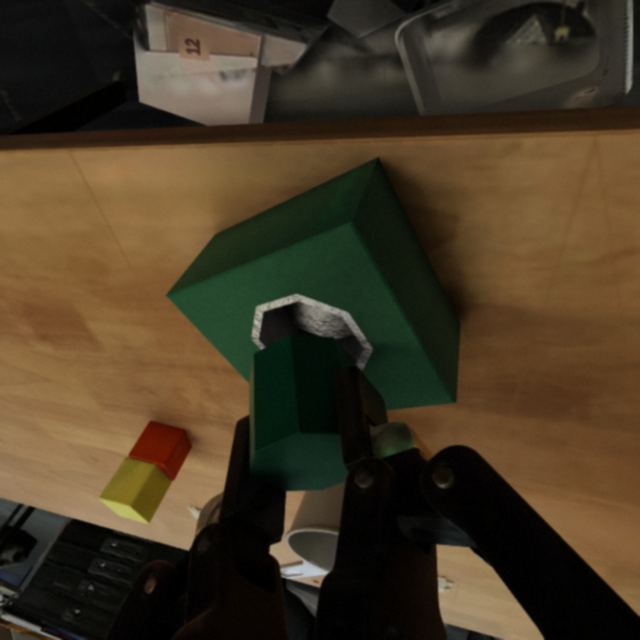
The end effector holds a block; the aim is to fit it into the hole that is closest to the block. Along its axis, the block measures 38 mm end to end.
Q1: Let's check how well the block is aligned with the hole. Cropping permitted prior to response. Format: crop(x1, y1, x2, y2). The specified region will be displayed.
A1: crop(150, 270, 440, 560)
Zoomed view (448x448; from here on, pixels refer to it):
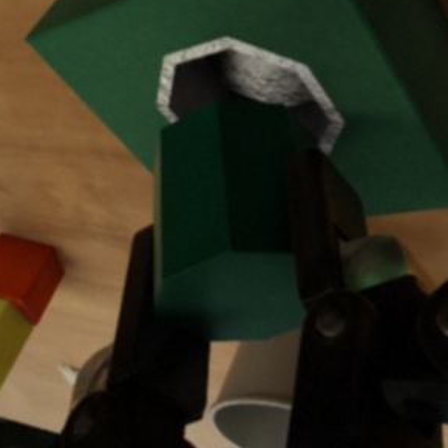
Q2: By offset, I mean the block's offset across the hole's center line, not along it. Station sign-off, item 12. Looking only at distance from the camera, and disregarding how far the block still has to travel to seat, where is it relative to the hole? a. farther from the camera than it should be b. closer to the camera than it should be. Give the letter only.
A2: a
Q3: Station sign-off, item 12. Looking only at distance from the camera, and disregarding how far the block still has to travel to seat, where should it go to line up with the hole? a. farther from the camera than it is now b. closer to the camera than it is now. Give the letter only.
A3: b
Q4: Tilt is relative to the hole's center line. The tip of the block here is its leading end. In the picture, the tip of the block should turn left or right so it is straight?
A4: right
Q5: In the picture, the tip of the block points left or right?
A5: left
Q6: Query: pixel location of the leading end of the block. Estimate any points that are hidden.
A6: (234, 153)
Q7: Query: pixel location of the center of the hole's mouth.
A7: (245, 113)
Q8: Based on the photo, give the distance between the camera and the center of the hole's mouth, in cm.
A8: 16.0 cm
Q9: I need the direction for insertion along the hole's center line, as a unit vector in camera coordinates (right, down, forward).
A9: [0.27, -0.68, 0.69]
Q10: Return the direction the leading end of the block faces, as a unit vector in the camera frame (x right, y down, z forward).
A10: [-0.12, -0.70, 0.70]
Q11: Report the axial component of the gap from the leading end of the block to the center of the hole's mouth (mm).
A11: 9.0
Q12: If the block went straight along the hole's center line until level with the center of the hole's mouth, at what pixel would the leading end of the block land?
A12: (245, 126)
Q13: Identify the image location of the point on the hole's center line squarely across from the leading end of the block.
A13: (235, 141)
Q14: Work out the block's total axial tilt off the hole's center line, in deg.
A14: 22
